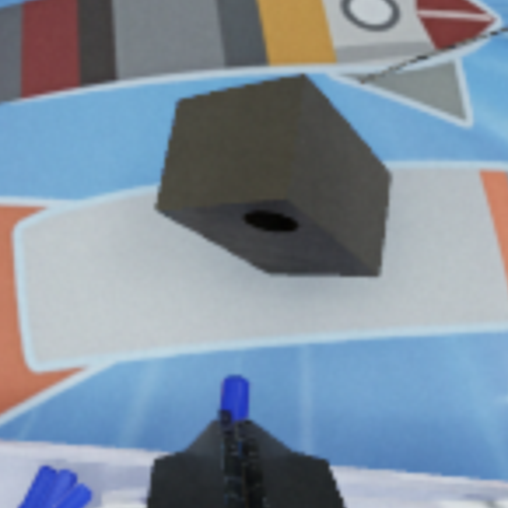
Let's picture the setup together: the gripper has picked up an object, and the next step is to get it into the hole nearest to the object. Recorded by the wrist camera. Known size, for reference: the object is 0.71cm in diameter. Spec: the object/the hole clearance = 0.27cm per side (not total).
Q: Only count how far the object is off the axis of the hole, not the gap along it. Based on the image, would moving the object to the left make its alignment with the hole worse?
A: Yes
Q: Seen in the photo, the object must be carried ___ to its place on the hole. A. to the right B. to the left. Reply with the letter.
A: A
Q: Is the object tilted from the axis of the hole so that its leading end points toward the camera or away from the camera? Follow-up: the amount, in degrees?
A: Unclear from this view: somewhere between 11° toward and 17° away. I'd look again from closer, or from another side.
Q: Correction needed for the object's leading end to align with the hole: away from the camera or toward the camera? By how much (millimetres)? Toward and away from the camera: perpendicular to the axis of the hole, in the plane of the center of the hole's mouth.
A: Can't tell exactly from this view: somewhere between 4 mm toward and 6 mm away. I'd look again from closer, or from another side.
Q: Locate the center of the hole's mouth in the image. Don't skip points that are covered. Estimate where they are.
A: [270, 222]
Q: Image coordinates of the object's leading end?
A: [236, 376]
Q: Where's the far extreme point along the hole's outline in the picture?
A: [269, 231]
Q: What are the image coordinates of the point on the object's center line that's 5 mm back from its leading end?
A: [234, 400]
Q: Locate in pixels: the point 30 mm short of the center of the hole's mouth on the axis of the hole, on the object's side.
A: [249, 352]
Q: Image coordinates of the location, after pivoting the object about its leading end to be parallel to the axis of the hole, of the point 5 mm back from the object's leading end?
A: [232, 399]
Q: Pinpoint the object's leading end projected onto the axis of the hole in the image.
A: [245, 378]
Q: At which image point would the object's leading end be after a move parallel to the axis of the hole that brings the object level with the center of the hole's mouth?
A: [262, 218]
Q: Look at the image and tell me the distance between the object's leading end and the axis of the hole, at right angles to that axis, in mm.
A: 2 mm
